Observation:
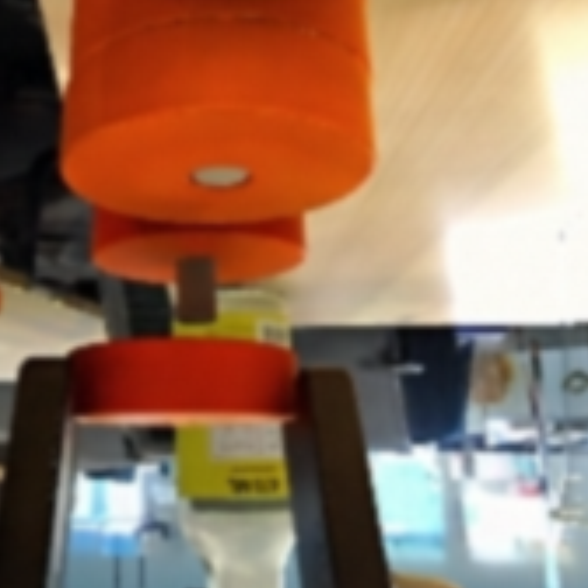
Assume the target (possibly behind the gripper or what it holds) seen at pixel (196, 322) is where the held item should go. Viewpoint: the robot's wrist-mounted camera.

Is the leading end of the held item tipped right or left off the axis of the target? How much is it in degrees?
0°
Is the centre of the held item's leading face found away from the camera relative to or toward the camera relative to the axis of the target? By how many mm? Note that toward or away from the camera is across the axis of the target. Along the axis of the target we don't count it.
Can't tell exactly from this view: probably between 9 mm toward and 6 mm away. I'd look again from closer, or from another side.
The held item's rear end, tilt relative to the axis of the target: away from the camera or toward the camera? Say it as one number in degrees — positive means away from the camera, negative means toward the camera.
-1
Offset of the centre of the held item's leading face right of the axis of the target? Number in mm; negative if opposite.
-3
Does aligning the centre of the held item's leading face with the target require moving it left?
No
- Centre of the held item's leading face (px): (181, 354)
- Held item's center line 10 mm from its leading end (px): (181, 418)
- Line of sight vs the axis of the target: 81°
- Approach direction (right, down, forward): [-0.01, -0.95, 0.32]
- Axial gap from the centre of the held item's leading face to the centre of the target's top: 6 mm
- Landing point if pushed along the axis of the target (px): (181, 319)
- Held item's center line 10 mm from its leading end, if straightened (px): (181, 418)
